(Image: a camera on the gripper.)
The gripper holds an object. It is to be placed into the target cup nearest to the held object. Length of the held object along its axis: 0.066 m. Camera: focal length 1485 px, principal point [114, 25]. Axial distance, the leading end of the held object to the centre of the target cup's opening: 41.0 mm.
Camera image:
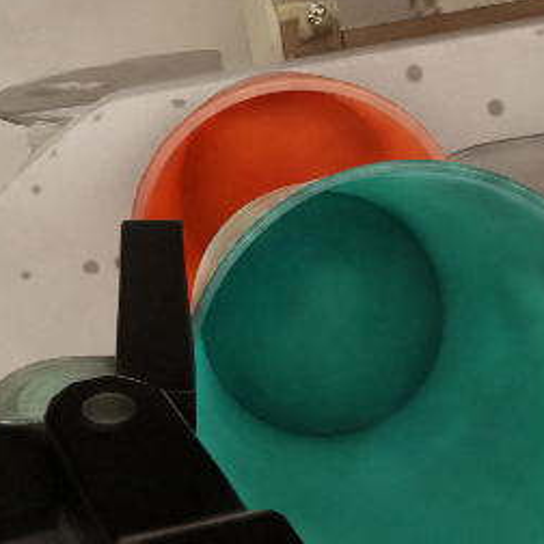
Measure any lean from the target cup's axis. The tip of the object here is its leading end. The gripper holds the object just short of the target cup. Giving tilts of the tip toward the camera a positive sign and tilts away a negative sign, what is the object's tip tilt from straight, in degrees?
-11°
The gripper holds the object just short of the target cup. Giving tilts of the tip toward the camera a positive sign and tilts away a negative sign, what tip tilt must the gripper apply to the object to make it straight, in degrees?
+11°
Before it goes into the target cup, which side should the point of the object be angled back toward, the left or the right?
It should be angled back toward the right.
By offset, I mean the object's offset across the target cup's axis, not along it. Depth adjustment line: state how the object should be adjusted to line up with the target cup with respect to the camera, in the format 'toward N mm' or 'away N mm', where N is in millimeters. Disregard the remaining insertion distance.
away 2.7 mm
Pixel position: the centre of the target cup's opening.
[299, 244]
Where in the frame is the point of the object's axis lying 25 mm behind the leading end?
[348, 337]
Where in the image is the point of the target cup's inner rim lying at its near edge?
[261, 94]
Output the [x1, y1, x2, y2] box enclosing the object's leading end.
[190, 182, 446, 440]
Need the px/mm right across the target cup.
5.9
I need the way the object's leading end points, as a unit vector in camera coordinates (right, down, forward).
[-0.02, 0.05, 1.00]
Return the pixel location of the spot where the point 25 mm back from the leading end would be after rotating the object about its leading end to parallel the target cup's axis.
[335, 377]
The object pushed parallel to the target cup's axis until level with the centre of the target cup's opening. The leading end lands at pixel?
[297, 229]
